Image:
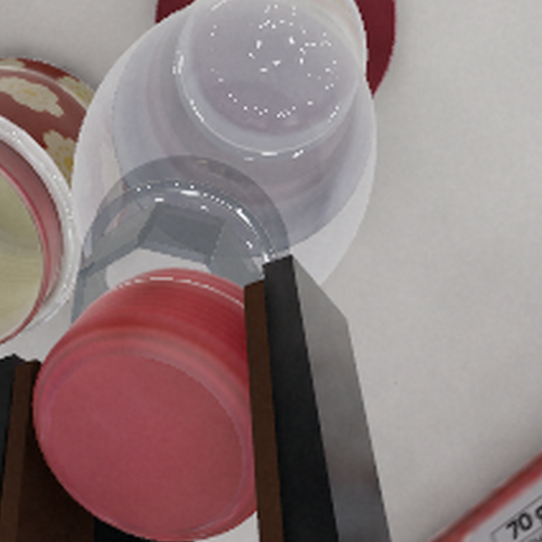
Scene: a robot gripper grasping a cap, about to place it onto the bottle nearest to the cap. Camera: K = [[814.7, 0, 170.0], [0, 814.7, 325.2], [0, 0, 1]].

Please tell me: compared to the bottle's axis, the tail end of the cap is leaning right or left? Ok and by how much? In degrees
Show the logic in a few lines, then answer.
Leading end at [188, 375]
10 mm back along its center line: [165, 411]
If it were straight, that would be at [175, 416]
The difference has a component of 10.9 px left
At about 7.93 px/mm, that's 10.9 / 7.93 = 1.4 mm
Its tail end leans asin(1.4 / 10) = 8° that way, so its leading end points right
=> 8 degrees left

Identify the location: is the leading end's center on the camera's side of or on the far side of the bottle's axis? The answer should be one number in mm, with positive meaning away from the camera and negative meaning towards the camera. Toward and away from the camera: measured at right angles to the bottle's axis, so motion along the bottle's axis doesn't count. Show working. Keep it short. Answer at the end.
Leading end at [188, 375], bottle at [157, 326]
Gap along the axis ≈ 5.6 mm
Pushed straight on, it lands at [195, 354]
Its miss has a component of 12.9 px away from the camera
Scale that way ≈ 6.01 px/mm
Offset = 12.9 / 6.01 = 2.1 mm
=> 2.1

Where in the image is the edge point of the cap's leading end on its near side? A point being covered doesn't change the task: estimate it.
[227, 277]

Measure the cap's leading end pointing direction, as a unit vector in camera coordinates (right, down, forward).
[0.31, -0.41, 0.85]

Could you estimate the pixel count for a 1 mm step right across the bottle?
7.1

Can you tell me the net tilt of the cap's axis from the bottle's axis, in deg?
8
